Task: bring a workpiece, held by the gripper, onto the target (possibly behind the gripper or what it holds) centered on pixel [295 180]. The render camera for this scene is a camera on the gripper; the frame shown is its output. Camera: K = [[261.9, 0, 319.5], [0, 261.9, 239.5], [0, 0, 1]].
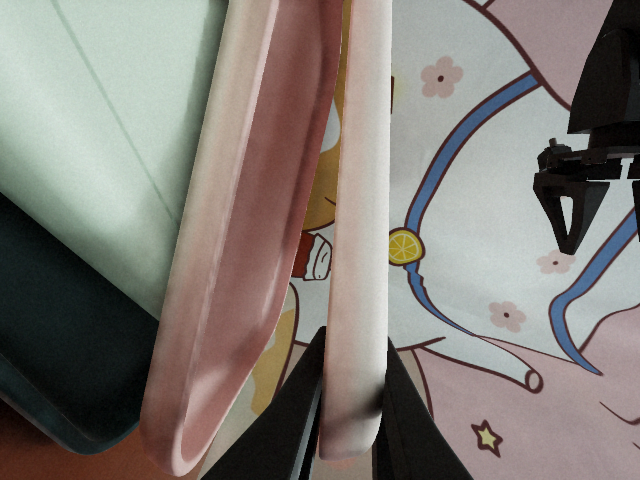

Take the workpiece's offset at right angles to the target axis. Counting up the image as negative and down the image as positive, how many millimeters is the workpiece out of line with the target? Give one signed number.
-2 mm

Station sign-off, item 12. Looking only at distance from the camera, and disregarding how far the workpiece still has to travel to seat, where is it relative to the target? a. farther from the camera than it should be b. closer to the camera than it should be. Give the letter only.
a

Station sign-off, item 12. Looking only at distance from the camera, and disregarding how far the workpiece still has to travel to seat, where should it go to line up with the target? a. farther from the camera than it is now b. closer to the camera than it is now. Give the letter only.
b

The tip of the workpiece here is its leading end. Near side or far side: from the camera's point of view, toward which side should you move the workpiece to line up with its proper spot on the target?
Near side

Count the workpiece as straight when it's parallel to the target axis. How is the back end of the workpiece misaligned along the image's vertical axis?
Tilted up

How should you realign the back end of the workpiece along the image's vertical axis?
Tilt it down

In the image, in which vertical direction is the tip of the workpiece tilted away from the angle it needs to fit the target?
Down
